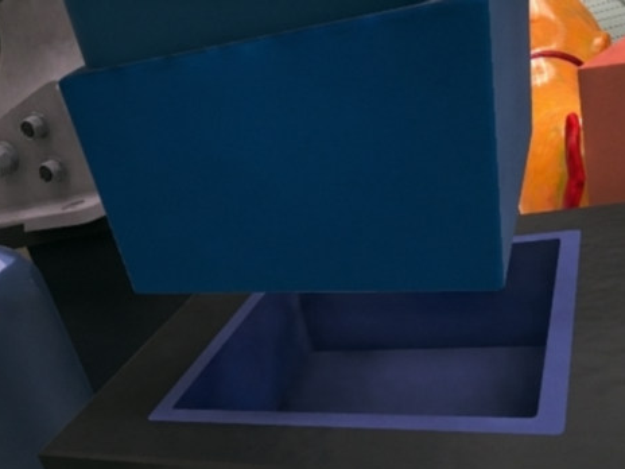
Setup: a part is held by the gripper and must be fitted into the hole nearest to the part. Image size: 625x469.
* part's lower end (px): (344, 207)
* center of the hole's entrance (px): (376, 319)
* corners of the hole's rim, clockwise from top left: (288, 264), (561, 238), (536, 418), (170, 409)
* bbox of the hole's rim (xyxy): [170, 238, 561, 418]
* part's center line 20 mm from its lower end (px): (325, 103)
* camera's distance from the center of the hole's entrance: 14.4 cm
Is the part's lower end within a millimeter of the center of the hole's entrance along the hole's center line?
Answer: no
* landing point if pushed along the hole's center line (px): (370, 320)
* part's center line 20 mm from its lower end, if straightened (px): (320, 102)
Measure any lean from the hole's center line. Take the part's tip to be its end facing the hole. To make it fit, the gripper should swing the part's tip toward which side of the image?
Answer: Right
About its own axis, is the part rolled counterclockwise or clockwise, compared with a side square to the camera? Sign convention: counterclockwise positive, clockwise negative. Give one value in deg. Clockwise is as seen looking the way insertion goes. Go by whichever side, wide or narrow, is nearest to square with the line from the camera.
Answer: -19
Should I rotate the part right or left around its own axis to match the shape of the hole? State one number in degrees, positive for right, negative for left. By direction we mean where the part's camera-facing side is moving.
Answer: -1
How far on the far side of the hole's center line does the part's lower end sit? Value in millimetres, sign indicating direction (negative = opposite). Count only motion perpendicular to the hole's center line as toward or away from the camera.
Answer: -0.1
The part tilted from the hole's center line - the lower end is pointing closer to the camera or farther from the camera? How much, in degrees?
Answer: 6° farther
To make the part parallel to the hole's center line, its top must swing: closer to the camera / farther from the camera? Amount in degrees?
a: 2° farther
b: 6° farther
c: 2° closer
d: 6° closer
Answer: b
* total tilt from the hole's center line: 6°
